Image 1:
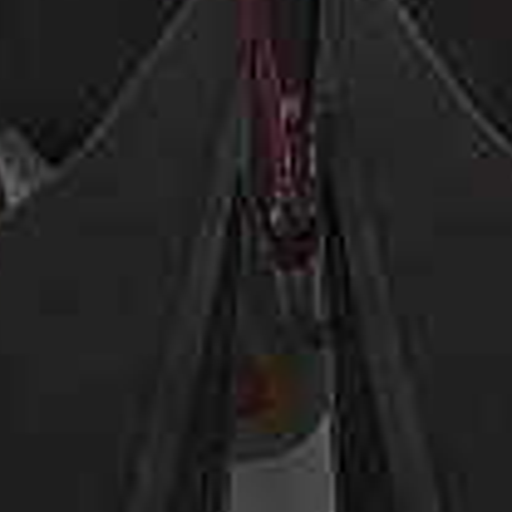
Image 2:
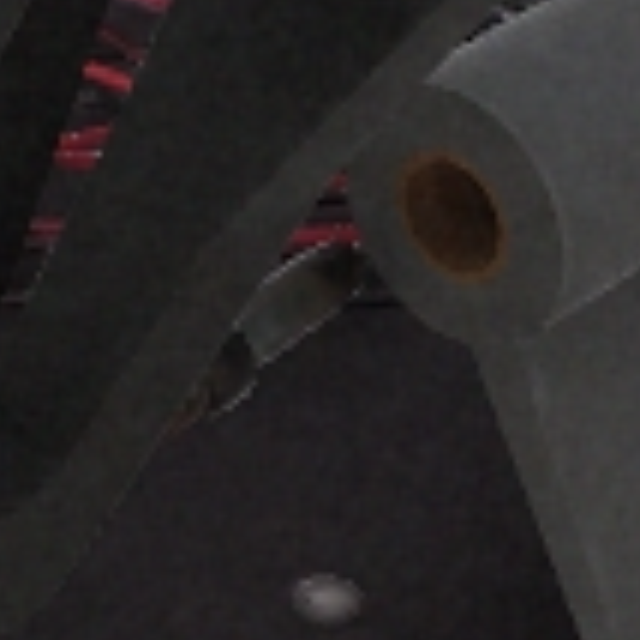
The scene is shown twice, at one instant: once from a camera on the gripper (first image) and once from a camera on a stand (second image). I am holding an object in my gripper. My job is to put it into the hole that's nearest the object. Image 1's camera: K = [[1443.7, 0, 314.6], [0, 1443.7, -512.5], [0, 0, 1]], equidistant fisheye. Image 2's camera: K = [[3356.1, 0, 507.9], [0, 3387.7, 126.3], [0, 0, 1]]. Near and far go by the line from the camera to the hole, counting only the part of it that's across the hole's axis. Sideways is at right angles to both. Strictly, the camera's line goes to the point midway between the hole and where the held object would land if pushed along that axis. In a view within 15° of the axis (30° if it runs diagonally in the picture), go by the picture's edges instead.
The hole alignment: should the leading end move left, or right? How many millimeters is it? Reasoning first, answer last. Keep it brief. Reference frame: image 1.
Leading end at (303, 319), hole at (241, 386)
Gap along the axis ≈ 0.4 mm
Pushed straight in, it lands at (303, 321)
Its miss has a component of 71.6 px right
Scale that way ≈ 10.66 px/mm
Offset = 71.6 / 10.66 = 6.7 mm
Final answer: left, 6.7 mm
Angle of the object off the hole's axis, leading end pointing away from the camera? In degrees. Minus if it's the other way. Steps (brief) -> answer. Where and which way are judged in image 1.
If it were straight, the object would be seen about 31° from end-on
It's seen about 37° from end-on
Its back end leans 37 - 31 = 6° away from the camera, so its leading end points towards the camera
Final answer: -6
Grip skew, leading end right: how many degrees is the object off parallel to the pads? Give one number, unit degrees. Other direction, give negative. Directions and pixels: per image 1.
5
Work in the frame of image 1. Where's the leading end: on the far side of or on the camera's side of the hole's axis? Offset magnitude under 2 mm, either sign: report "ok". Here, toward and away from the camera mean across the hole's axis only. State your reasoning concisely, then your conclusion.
Image 1: leading end at (303, 319), hole at (241, 386)
Image 2: leading end at (351, 259), hole at (451, 217)
Let g be the gap along the axis, d the offset away from image 1's camera, and s the offset to the right in image 1
s ≈ 6.7 mm
In image 1 it looks 5.6 mm out along the axis: 0.48 g + 0.87 d - 0.04 s = 5.6
In image 2 it looks 6.6 mm out along the axis: 0.74 g + 0.51 d + 0.43 s = 6.6
Solving: g = 0.6 mm, d = 6.4 mm
Final answer: far side
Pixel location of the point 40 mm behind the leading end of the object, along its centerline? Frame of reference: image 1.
(267, 20)
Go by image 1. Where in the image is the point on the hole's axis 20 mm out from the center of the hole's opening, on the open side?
(220, 276)
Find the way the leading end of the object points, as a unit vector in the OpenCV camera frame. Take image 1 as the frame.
[0.07, 0.93, 0.35]
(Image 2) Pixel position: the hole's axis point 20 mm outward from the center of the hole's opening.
(218, 357)
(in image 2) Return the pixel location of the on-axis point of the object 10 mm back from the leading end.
(238, 339)
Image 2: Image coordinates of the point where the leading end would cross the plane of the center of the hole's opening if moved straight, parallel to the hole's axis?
(356, 257)
